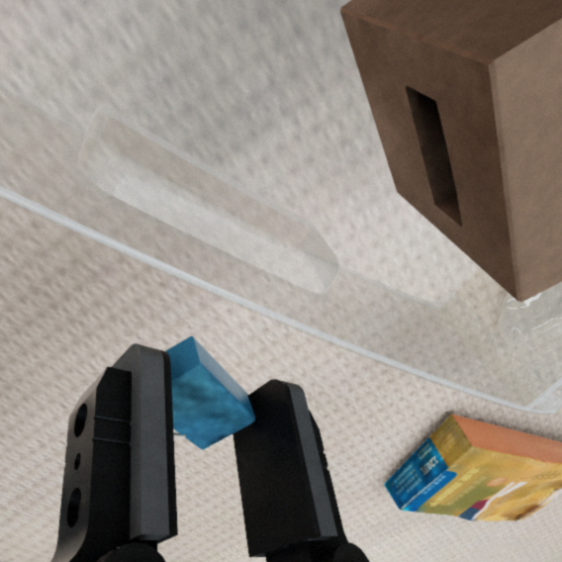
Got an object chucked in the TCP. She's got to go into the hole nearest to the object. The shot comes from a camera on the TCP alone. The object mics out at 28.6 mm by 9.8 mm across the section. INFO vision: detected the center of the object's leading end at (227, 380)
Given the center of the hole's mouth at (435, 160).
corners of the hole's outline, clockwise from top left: (404, 84), (437, 101), (464, 229), (434, 204)
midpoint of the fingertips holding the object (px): (206, 405)
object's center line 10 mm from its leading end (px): (192, 399)
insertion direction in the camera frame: [0.85, -0.49, -0.18]
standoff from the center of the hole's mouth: 64 mm
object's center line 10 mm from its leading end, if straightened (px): (192, 399)
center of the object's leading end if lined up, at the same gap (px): (185, 310)
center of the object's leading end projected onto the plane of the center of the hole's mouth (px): (479, 241)
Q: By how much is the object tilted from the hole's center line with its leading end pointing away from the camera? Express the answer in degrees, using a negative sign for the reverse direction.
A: 0.5
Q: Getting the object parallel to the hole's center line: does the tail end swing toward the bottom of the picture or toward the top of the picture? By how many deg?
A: 0.2° up
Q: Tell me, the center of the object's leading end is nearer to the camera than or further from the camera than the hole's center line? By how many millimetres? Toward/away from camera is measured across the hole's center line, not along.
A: 2 mm further
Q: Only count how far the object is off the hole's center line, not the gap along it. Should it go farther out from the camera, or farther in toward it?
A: Farther in toward the camera, 2 mm.
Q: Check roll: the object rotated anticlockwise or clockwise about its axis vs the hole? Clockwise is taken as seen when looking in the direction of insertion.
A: clockwise
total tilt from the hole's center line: 0.5°
